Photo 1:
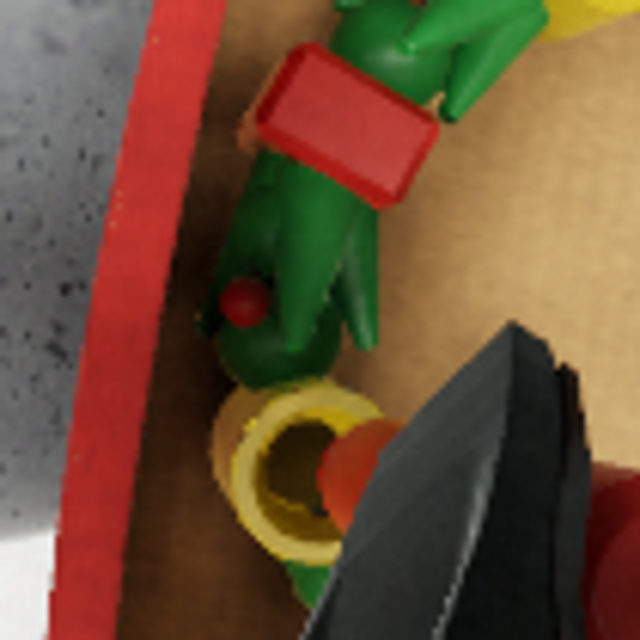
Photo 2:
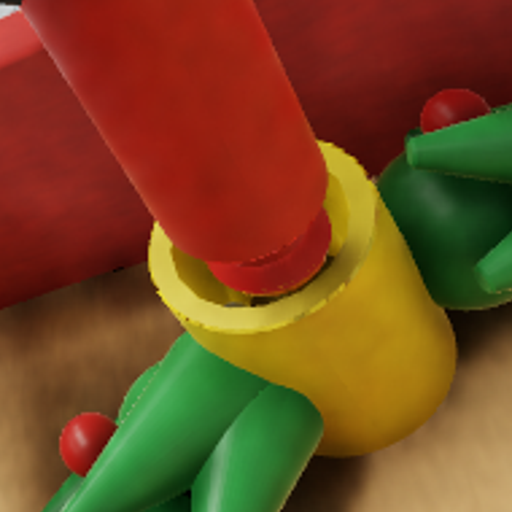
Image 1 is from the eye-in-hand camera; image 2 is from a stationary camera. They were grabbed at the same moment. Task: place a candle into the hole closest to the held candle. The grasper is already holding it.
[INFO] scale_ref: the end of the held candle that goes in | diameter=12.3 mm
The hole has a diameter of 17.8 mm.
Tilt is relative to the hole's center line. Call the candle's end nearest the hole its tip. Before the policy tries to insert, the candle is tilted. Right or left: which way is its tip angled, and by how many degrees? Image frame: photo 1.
Left, 3.3 degrees

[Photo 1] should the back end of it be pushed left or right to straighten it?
left

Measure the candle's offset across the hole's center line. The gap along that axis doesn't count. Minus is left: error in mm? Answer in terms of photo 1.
5.0 mm

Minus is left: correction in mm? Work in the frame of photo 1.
-5.0 mm

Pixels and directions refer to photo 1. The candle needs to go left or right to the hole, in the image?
Left

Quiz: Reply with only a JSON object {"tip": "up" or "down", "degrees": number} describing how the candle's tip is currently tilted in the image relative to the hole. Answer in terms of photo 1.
{"tip": "down", "degrees": 3.3}

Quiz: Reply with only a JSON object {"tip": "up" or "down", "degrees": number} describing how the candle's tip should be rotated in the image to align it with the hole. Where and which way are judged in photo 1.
{"tip": "up", "degrees": 3.3}
